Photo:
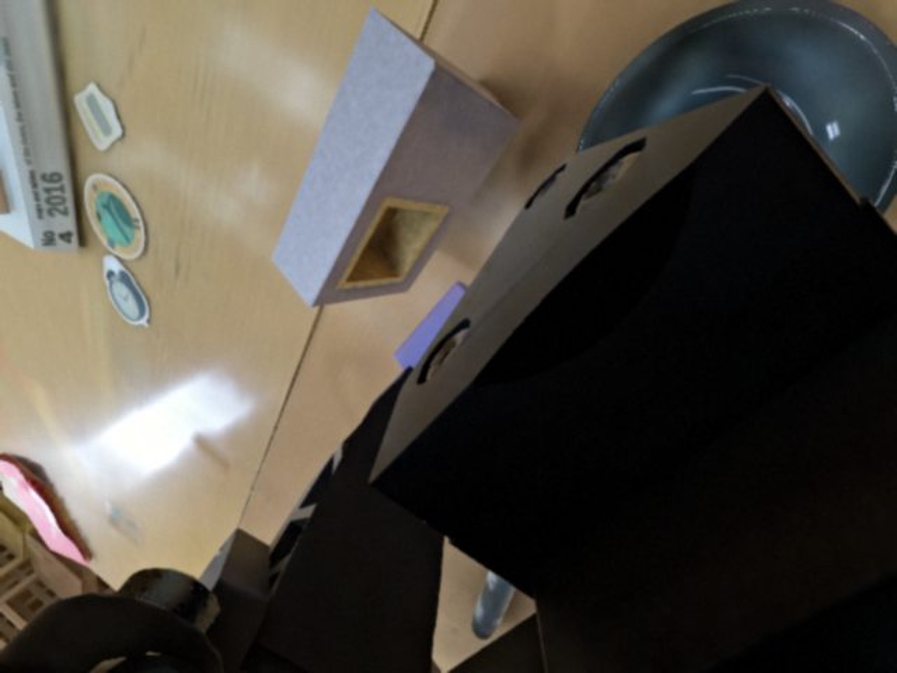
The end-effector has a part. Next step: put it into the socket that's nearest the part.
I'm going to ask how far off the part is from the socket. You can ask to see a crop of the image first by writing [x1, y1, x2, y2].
[220, 150, 520, 450]
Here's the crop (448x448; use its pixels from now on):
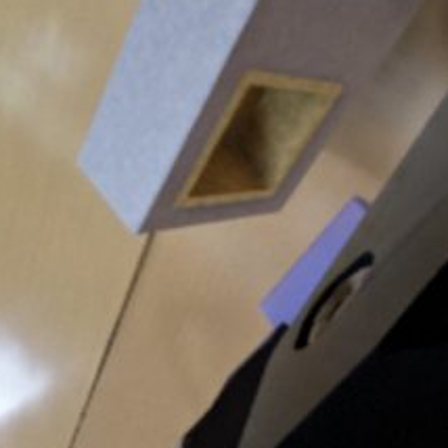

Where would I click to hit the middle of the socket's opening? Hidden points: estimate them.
(261, 144)

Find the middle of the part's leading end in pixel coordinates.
(341, 260)

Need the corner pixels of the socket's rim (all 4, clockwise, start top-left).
(249, 84), (331, 94), (269, 189), (186, 198)

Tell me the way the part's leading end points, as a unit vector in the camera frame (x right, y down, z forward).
[-0.57, -0.71, 0.42]

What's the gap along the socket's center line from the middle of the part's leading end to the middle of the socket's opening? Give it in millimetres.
36.9 mm

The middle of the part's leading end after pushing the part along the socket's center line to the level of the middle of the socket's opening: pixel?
(236, 142)

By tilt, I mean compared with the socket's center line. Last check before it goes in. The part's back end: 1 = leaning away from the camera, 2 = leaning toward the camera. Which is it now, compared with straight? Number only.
2

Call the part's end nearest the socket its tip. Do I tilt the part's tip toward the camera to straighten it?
Yes.

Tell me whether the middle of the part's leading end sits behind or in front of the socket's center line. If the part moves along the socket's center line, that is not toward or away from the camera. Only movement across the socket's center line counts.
in front

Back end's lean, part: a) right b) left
b

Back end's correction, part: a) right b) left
a

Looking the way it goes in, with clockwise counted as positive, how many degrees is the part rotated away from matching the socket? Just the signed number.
+12.9

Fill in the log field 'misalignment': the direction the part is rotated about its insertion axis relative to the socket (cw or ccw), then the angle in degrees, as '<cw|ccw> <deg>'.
cw 12.9
